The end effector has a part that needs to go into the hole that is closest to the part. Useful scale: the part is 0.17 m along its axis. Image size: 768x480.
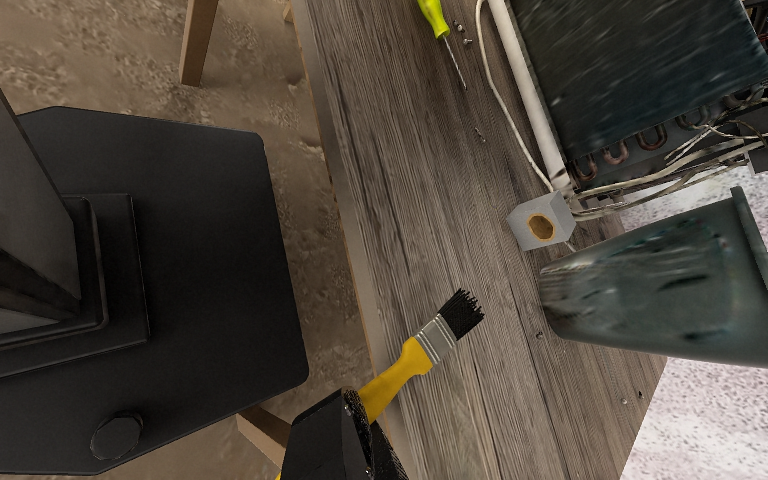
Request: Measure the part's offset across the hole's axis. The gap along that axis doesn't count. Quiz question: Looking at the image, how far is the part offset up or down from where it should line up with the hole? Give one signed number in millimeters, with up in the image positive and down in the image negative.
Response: +12.1 mm

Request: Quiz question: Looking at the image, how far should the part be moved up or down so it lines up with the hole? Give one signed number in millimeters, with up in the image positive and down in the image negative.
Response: -12.1 mm

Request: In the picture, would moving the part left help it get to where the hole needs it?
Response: No

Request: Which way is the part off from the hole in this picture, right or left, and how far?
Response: Left, 8.1 mm

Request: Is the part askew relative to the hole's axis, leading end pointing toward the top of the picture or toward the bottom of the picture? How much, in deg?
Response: 10° up

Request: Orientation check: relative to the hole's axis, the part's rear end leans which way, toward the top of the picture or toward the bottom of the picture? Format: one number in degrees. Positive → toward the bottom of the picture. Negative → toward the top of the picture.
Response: 10

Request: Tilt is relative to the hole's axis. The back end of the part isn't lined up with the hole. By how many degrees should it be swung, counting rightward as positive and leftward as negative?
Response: +11°

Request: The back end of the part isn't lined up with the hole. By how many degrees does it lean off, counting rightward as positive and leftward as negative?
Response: -11°

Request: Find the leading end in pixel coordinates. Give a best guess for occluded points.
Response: (472, 302)

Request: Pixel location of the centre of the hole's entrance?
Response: (541, 227)

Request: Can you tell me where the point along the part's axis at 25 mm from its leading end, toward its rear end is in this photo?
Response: (451, 322)

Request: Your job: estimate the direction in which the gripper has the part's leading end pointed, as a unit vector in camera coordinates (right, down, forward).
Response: [0.74, -0.51, 0.44]

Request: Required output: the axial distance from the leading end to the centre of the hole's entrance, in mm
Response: 176.0

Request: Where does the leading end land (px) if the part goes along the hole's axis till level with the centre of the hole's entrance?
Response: (537, 216)
